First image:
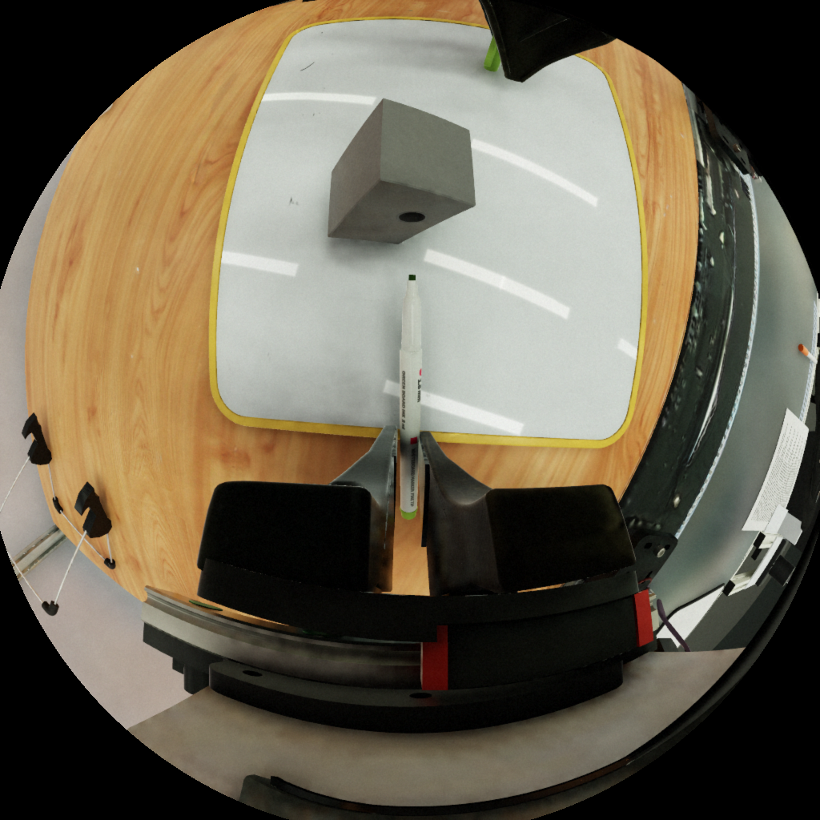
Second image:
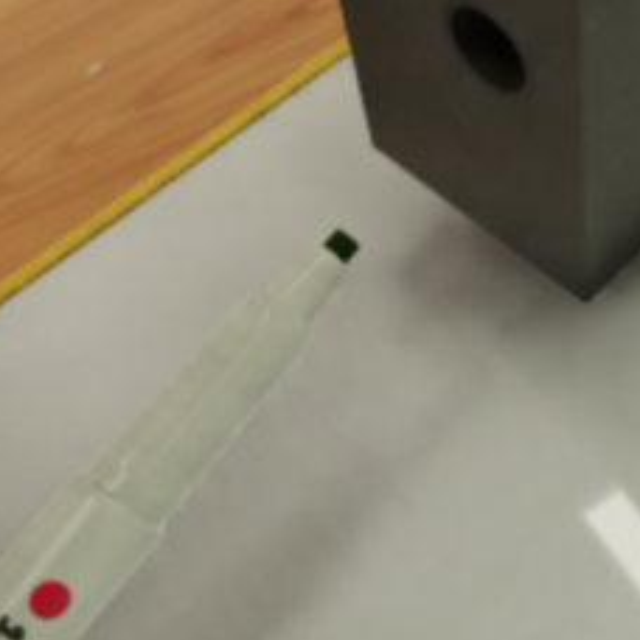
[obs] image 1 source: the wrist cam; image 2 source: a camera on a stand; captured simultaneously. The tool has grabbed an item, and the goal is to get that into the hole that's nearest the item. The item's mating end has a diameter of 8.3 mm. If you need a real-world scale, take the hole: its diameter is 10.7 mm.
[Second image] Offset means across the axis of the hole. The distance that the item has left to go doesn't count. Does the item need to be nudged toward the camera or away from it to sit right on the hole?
Toward it
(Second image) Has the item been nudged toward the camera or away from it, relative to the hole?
Away from it
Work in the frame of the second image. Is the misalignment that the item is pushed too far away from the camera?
Yes
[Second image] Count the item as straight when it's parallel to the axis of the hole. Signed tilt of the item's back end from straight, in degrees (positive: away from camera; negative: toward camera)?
+6°
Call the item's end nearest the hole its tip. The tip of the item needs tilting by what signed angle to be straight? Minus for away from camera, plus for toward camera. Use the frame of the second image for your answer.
-6°
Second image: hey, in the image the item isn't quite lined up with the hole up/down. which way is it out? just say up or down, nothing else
down
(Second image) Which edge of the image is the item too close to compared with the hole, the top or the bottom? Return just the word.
bottom
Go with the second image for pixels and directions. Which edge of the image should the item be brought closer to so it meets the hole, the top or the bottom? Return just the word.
top
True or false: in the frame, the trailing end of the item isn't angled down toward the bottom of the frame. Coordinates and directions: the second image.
False
